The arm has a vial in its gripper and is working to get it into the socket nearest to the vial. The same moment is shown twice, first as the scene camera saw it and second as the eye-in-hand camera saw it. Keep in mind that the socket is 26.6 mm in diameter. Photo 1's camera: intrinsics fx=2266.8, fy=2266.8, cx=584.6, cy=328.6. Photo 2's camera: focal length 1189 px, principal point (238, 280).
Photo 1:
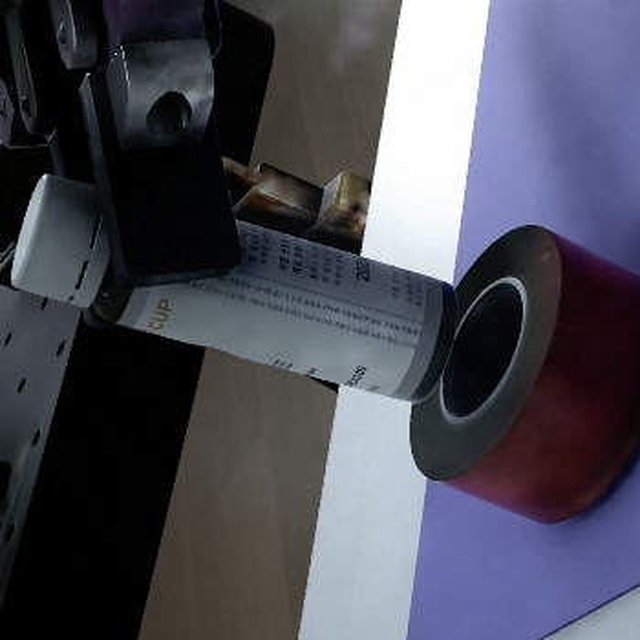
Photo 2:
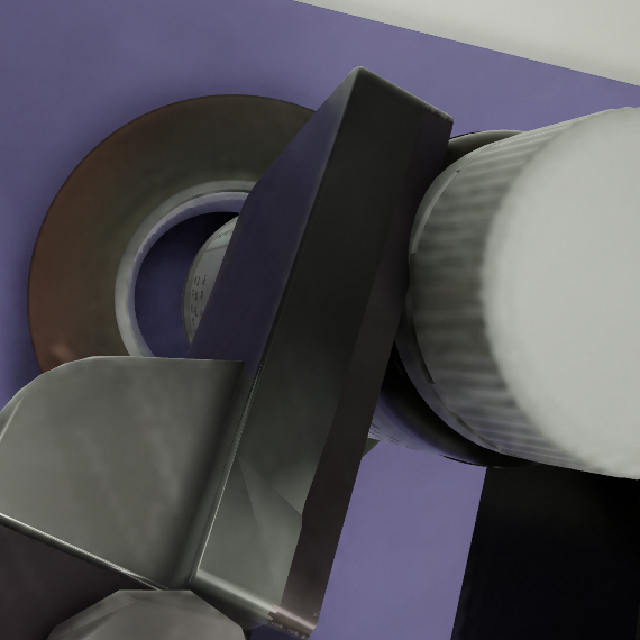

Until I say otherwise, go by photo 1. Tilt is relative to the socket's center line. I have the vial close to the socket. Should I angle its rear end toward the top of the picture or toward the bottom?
Top
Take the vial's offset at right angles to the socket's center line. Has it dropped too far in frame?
Yes
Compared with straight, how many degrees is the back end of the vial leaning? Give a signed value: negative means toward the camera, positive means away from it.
+6.8°
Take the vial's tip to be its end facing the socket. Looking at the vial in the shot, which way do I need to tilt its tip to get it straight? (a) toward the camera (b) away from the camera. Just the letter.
b
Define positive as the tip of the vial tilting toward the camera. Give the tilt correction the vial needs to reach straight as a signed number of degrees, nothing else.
-6.8
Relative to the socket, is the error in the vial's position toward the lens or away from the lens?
Away from the lens
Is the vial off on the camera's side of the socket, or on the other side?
the other side
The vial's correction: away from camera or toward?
Toward the camera.
